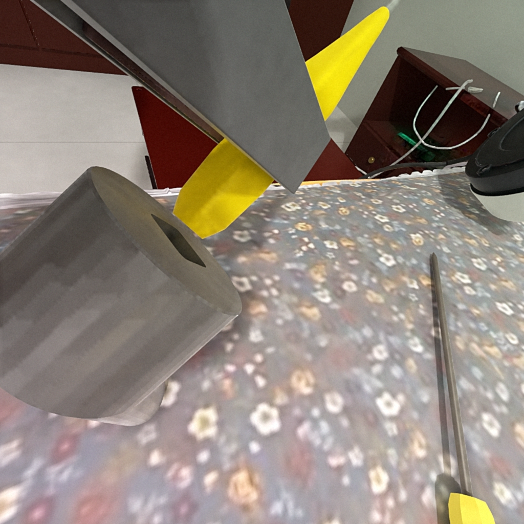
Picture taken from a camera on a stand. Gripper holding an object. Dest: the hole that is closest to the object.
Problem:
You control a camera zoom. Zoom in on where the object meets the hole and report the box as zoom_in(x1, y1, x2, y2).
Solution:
zoom_in(110, 120, 300, 310)
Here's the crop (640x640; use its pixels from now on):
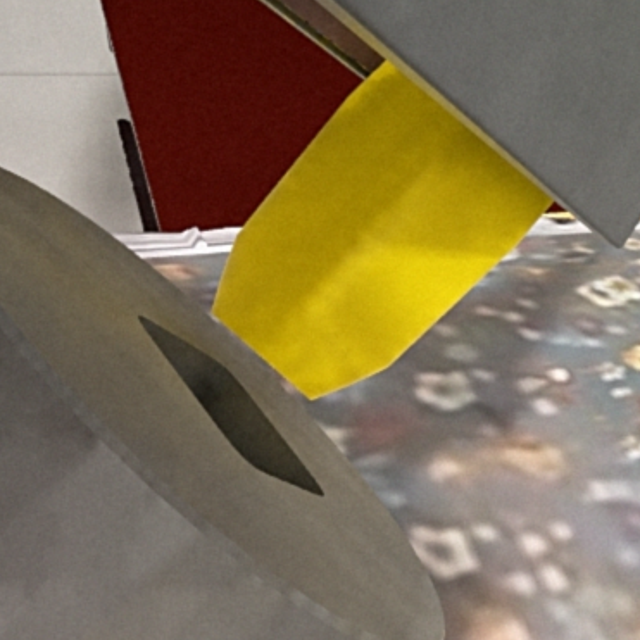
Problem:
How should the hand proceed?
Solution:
Swing the object's back end 4 deg down in the image and 9 deg towards the camera, pivoting on its leading end. Twist it 19 deg counterclockwise, as seen from its back end. Move the object 1.9 mm down in the image and 0.9 mm towards the camera. Then push it straight in.
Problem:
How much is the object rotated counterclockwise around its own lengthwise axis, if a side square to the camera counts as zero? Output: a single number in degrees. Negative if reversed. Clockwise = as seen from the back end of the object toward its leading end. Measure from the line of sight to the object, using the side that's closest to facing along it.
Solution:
35
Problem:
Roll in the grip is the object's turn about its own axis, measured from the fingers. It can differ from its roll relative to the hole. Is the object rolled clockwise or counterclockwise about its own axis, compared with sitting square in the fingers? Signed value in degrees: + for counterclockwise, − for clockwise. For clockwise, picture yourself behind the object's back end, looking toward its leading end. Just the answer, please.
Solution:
-16
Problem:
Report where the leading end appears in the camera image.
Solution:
(261, 356)
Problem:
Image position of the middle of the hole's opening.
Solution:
(235, 409)
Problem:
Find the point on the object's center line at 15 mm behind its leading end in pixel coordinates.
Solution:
(368, 240)
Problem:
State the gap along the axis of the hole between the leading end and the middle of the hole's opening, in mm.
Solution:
5.0 mm
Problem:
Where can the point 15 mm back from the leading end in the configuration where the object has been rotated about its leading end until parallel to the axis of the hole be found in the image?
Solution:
(379, 247)
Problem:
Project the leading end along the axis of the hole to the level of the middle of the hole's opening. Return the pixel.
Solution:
(221, 393)
